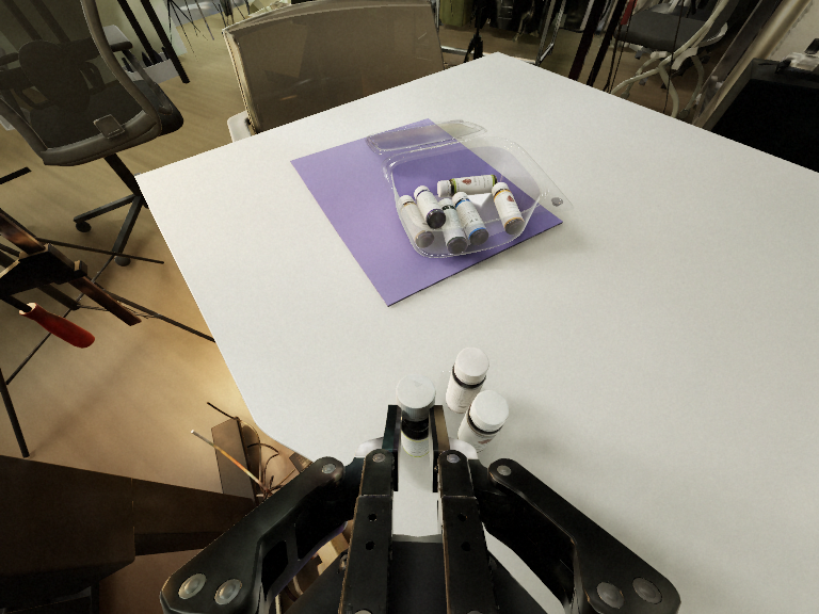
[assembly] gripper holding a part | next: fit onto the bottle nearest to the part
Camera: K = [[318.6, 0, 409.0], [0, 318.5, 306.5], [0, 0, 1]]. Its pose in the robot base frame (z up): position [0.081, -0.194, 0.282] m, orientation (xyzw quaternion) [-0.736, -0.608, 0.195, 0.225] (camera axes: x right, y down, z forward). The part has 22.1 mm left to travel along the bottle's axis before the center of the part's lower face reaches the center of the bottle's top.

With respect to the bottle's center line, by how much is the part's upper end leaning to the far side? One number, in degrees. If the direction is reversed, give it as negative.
11
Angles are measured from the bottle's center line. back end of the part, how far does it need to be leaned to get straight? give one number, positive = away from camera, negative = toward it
-11°
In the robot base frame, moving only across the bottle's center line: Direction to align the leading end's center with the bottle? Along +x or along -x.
+x
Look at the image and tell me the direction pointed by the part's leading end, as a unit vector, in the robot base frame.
[0.19, -0.06, -0.98]
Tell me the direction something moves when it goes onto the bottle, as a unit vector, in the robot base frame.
[0.00, 0.00, -1.00]
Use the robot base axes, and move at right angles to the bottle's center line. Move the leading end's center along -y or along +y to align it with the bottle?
+y
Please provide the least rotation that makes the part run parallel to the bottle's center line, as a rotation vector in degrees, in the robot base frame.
[3, 11, 0]
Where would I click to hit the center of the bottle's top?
[417, 416]
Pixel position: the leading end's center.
[415, 403]
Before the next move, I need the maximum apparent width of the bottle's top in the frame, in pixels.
27 px
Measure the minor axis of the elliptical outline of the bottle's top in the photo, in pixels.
26 px
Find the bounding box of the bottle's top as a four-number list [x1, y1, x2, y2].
[404, 403, 430, 430]
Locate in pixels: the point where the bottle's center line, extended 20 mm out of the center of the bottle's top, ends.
[418, 405]
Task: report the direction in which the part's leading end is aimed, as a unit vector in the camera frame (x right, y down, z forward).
[-0.01, 0.72, 0.69]
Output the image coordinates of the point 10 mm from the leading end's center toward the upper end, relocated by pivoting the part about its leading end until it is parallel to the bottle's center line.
[415, 397]
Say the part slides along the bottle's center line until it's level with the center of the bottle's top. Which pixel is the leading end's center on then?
[415, 414]
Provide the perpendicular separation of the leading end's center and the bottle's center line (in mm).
1.9 mm
